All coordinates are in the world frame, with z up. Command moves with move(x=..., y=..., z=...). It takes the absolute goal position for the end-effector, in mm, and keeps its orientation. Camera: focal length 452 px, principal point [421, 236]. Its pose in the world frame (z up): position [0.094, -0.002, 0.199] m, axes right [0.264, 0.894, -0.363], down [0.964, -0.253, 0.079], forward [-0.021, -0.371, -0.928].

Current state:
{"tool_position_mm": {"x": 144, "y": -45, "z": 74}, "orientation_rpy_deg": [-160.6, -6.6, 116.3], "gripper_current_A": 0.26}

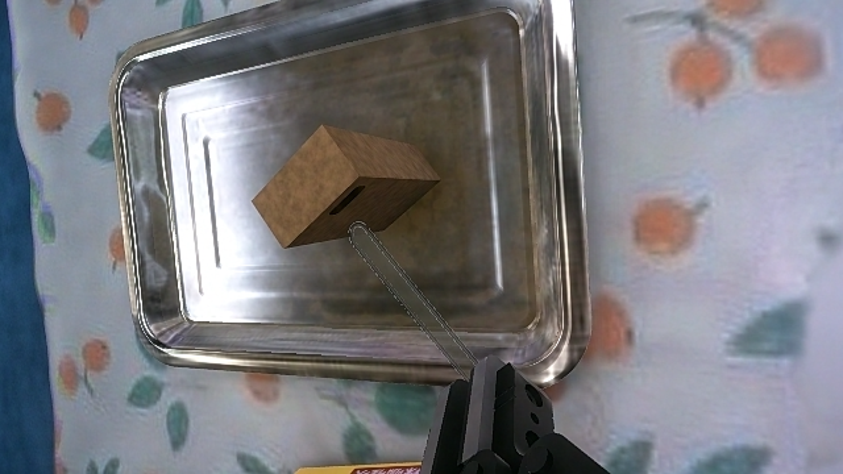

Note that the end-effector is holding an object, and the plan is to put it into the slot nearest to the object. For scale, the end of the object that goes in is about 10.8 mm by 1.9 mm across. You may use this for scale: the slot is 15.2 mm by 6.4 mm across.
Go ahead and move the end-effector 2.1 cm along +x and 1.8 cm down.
move(x=165, y=-45, z=56)

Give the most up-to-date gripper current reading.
0.26 A
